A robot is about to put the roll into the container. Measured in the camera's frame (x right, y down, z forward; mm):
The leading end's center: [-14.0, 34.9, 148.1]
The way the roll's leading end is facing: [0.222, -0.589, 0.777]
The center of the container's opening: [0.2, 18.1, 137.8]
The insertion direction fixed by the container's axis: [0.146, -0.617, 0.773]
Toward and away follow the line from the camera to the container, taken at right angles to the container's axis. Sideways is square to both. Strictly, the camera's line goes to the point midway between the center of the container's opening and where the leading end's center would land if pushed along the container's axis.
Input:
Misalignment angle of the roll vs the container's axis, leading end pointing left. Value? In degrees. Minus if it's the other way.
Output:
-5
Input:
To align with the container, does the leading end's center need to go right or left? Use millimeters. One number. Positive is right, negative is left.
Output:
9.8
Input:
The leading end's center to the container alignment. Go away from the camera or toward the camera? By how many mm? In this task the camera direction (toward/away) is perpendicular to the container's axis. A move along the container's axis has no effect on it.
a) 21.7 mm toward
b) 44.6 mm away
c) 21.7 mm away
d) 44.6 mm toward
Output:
a
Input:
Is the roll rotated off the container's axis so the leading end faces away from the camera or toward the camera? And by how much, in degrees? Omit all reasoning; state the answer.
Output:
Away, 1 degree
